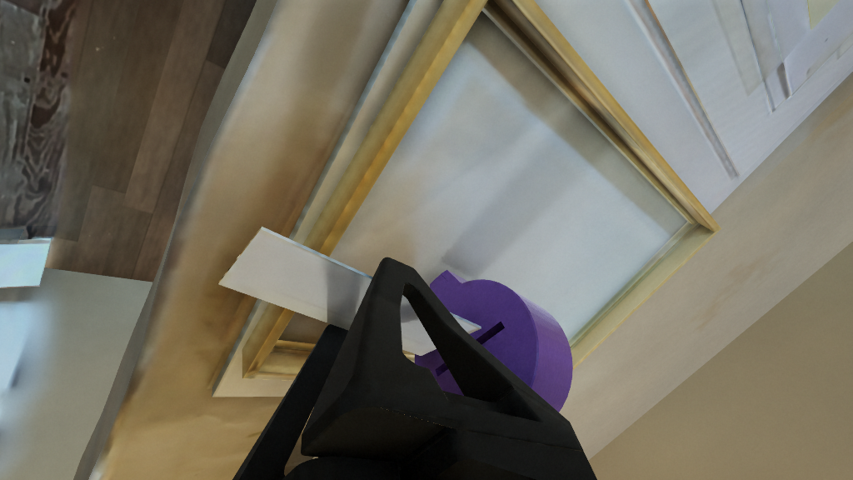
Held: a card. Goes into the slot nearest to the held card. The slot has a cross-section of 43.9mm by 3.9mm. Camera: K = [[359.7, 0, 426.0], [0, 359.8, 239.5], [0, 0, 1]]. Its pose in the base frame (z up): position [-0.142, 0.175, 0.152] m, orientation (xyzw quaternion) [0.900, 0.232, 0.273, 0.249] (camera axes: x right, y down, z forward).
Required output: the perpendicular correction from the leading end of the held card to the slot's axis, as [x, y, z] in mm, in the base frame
[0.0, 0.0, 0.8]
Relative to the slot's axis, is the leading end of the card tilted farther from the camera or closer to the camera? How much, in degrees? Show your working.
Leading end at (449,342)
50 mm back along its center line: (356,305)
If it were straight, that would be at (366,314)
The difference has a component of 14.7 px farther from the camera
At about 1.54 px/mm, that's 14.7 / 1.54 = 9.5 mm
Its back end leans asin(9.5 / 50) = 11° that way, so its leading end points closer to the camera
So: 11° closer
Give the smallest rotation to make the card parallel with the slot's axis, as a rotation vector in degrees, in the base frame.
[1, 10, -4]
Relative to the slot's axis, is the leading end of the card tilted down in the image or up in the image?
Down
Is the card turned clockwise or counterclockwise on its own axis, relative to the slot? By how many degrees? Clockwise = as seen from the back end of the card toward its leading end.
17° clockwise
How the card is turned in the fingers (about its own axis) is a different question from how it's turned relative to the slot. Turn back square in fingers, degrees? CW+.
-16°
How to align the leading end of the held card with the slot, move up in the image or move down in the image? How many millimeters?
0.5 mm down
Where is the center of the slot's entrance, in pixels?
(468,349)
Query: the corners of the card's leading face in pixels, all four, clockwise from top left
(421,353), (482,326), (482,329), (420,356)
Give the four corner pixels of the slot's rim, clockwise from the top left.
(435,369), (501,320), (504,327), (437,376)
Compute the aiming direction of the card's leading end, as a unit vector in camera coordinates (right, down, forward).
[0.76, 0.43, 0.49]
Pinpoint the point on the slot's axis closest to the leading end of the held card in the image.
(450,343)
